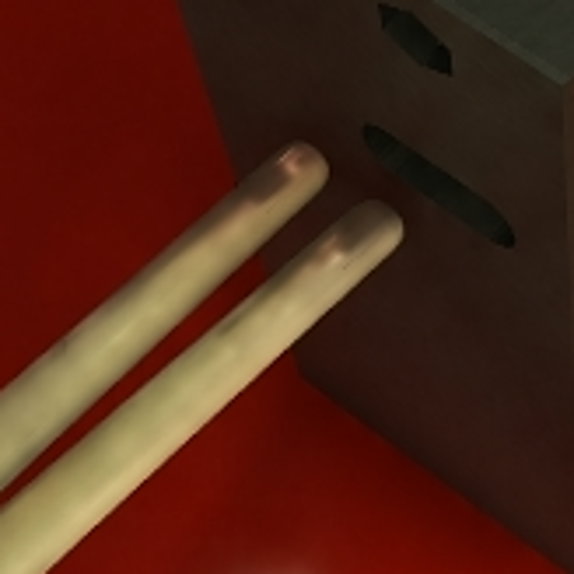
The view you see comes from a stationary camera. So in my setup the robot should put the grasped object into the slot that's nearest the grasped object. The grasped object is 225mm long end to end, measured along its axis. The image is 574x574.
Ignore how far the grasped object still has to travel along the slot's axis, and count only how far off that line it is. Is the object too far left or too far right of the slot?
left

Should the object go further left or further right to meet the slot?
right

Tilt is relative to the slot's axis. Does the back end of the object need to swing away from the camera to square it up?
Yes

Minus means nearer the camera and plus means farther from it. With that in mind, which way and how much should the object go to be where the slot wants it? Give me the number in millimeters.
-2.8 mm

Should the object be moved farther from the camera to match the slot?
No

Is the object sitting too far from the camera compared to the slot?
Yes

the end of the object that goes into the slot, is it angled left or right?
right

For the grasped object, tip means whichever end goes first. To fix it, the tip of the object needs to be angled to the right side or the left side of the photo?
It needs to be angled to the left side.
